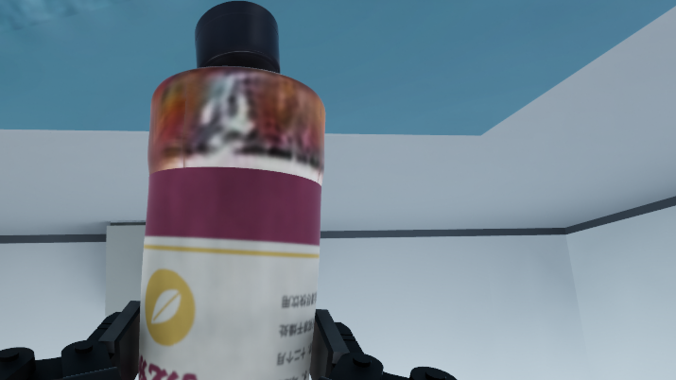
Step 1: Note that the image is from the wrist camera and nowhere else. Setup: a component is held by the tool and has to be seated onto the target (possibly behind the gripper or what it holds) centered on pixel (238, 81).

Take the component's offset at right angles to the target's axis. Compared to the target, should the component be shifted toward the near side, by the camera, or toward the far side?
Toward the near side, 3.0 mm.
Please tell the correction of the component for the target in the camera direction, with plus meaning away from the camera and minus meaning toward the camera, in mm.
-3.0 mm
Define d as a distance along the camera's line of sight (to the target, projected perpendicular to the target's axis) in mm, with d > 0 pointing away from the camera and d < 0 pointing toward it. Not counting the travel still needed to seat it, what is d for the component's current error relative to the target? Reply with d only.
3.0
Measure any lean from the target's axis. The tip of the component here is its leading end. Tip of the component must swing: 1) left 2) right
1
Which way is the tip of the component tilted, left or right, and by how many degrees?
Right, 6 degrees
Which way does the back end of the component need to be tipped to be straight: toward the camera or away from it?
The back end needs to be tipped toward the camera.
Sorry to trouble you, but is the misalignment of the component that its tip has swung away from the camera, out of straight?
No
